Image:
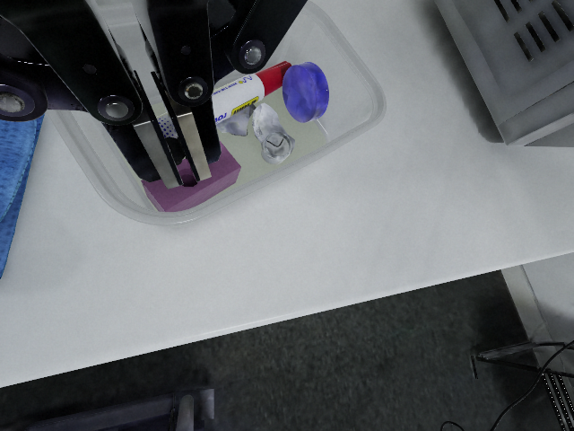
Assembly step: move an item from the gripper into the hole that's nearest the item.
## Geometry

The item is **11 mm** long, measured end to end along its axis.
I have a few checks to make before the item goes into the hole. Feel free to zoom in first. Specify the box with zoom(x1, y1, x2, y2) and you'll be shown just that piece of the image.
zoom(130, 120, 230, 220)
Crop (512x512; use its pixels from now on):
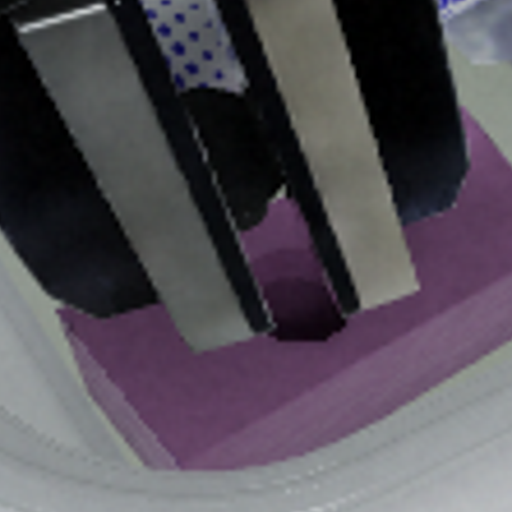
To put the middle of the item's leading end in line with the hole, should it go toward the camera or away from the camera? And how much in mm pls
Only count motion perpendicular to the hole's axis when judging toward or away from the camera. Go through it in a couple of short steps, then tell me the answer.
Bottom at (233, 206), hole at (296, 295)
Gap along the axis ≈ 19.9 mm
Pushed straight in, it lands at (243, 305)
Its miss has a component of 10.3 px toward the camera
Scale that way ≈ 8.79 px/mm
Offset = 10.3 / 8.79 = 1.2 mm
Answer: 1.2 mm away
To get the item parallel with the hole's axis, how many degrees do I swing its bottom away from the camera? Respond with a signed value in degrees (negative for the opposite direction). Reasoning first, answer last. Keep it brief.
Bottom at (233, 206)
10 mm back along its center line: (215, 149)
If it were straight, that would be at (227, 143)
The difference has a component of 5.3 px toward the camera
At about 10.69 px/mm, that's 5.3 / 10.69 = 0.5 mm
Its tail end leans asin(0.5 / 10) = 3° that way, so its bottom points away from the camera
Answer: -3
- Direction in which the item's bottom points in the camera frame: [-0.26, 0.27, 0.93]
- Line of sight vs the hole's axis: 26 degrees
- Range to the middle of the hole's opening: 14.6 cm
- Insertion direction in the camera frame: [-0.34, 0.32, 0.88]
